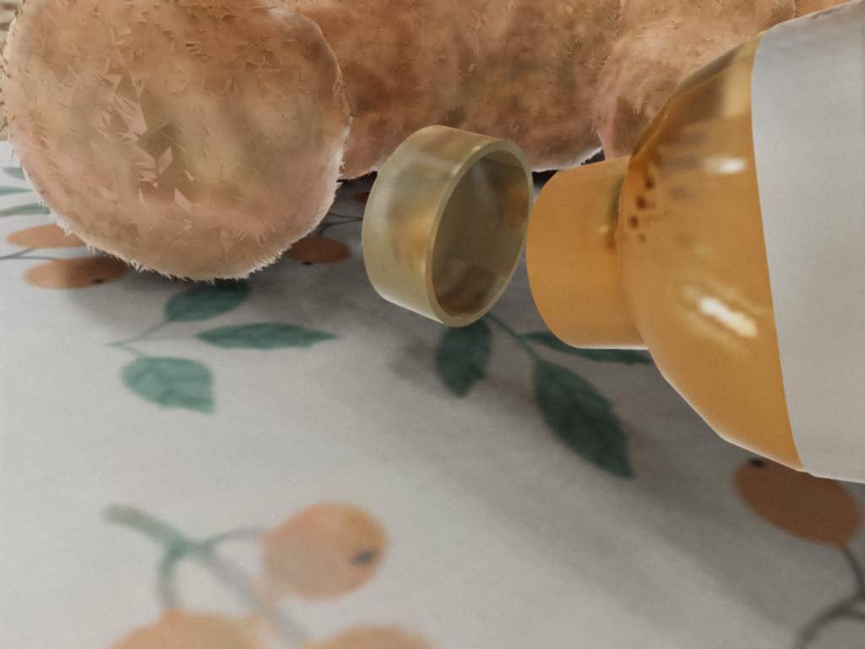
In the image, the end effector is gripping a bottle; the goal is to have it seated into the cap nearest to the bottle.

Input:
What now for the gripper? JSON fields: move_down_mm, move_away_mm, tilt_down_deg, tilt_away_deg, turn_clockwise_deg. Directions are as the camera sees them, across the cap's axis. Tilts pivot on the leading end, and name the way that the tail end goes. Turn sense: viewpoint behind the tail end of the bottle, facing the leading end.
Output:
{"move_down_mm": 2.0, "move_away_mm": -1.5, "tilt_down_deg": 19, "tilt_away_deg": 16, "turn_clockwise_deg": 0}

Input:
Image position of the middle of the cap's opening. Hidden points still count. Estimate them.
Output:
(484, 237)

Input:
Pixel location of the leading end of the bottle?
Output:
(583, 258)

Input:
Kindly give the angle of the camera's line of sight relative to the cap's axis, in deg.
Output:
61°

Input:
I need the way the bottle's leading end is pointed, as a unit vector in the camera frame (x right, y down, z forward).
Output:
[-0.68, 0.01, 0.73]

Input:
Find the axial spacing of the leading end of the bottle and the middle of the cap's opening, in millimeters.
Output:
22 mm

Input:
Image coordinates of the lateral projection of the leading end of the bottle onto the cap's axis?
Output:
(577, 267)

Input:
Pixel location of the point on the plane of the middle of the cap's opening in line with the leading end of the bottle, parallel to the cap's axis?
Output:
(490, 229)

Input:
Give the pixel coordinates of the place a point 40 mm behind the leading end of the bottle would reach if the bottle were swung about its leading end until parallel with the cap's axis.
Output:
(802, 327)

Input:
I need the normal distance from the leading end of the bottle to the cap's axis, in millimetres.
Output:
3 mm
